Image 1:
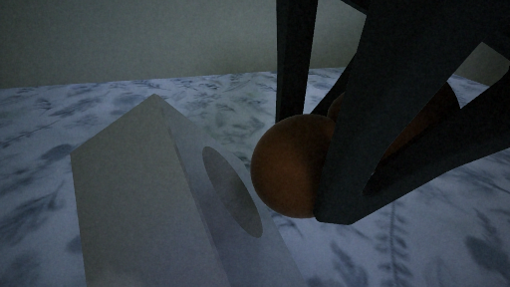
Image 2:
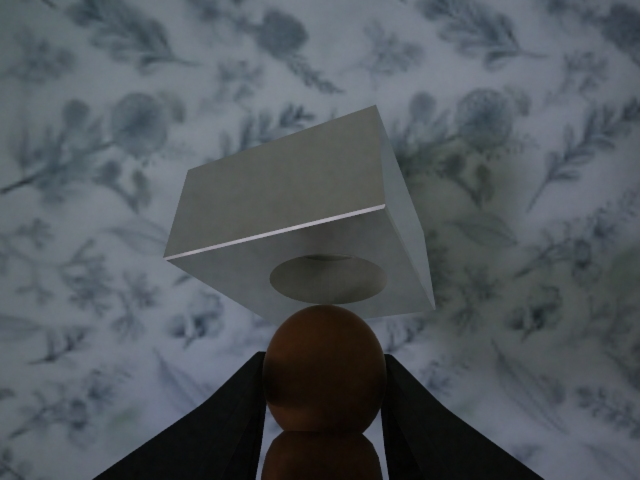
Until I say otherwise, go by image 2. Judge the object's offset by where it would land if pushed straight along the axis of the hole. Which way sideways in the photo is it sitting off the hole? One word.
left
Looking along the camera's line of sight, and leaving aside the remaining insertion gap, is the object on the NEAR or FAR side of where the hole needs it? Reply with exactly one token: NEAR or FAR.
FAR
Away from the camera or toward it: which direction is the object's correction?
Toward the camera.
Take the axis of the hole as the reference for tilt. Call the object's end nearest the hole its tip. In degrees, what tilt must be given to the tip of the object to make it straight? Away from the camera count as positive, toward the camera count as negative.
+3°
